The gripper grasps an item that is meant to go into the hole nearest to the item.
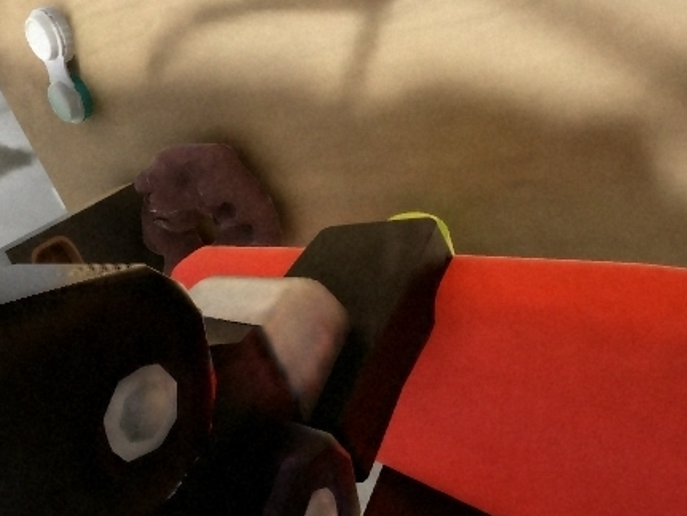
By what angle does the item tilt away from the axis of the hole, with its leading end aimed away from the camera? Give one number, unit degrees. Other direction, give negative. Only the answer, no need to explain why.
3
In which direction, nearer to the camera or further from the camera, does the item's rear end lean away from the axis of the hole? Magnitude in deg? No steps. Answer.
3° nearer
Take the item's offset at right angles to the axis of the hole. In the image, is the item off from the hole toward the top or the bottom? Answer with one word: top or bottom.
bottom
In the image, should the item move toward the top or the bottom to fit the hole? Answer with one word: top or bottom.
top
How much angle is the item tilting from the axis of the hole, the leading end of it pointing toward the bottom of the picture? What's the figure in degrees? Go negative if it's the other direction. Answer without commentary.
-3
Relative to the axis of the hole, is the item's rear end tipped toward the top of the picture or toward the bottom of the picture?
Down
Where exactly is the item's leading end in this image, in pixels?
(218, 316)
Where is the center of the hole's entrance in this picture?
(67, 279)
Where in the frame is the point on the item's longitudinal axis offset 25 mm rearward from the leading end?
(278, 331)
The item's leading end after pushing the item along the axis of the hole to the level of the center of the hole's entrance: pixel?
(63, 290)
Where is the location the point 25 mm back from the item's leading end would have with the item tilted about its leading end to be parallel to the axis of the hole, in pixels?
(282, 327)
